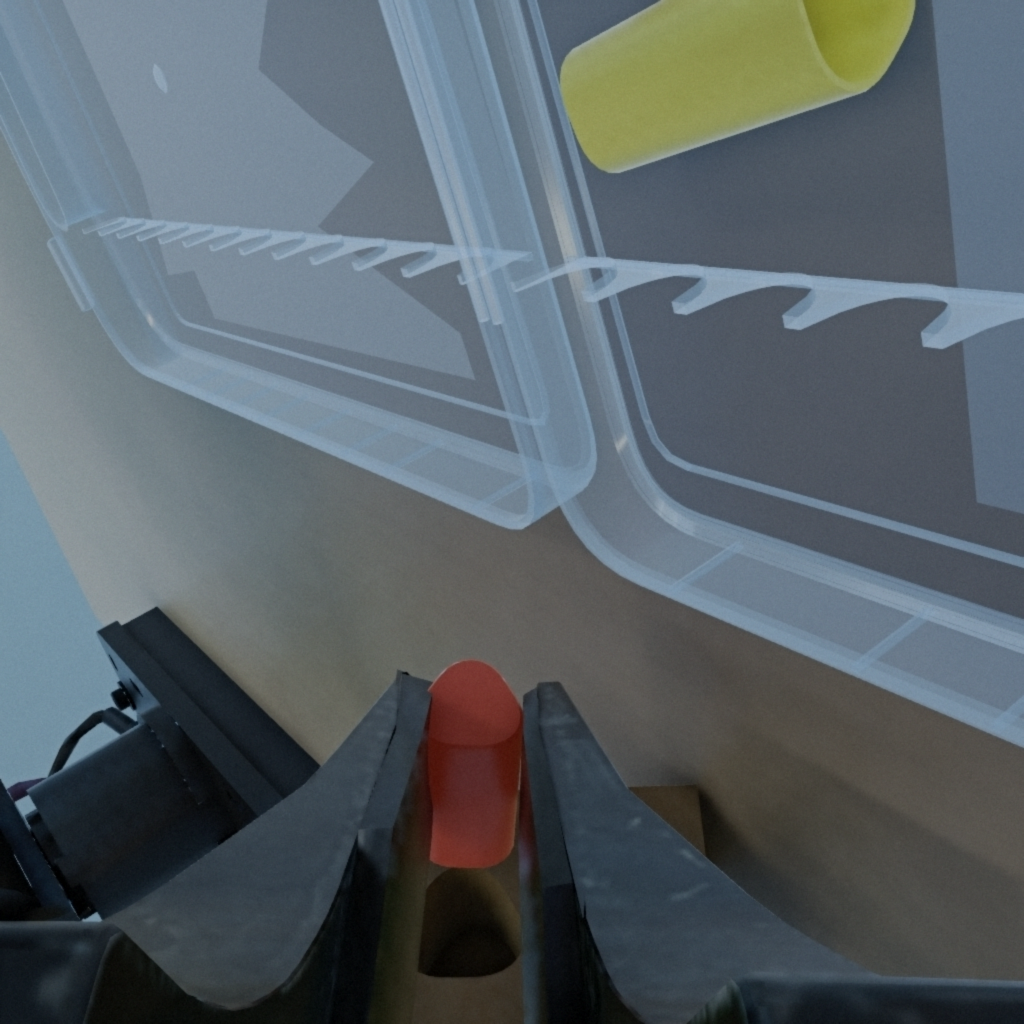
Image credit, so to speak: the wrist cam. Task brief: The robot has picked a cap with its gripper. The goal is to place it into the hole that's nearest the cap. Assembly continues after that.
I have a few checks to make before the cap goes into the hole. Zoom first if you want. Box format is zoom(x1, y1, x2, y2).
zoom(180, 494, 710, 1024)
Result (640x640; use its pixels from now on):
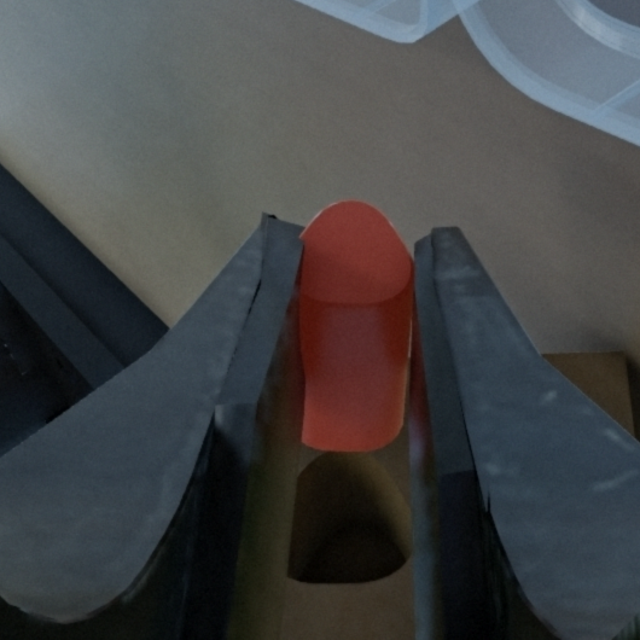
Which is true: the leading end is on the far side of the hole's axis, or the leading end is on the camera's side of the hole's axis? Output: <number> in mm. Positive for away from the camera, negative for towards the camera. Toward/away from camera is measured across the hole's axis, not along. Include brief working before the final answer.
Leading end at (346, 404), hole at (341, 520)
Gap along the axis ≈ 21.3 mm
Pushed straight in, it lands at (362, 501)
Its miss has a component of 14.1 px away from the camera
Scale that way ≈ 7.59 px/mm
Offset = 14.1 / 7.59 = 1.9 mm
Final answer: 1.9
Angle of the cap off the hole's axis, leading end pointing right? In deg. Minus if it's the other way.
-5
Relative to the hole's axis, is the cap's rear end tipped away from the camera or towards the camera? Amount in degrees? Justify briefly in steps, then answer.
Leading end at (346, 404)
30 mm back along its center line: (349, 267)
If it were straight, that would be at (316, 234)
The difference has a component of 35.6 px towards the camera
At about 8.16 px/mm, that's 35.6 / 8.16 = 4.4 mm
Its rear end leans asin(4.4 / 30) = 8° that way, so its leading end points away from the camera
Final answer: 8° towards
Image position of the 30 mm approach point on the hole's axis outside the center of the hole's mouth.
(313, 379)
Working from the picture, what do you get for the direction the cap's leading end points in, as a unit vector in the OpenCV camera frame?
[-0.04, 0.64, 0.77]
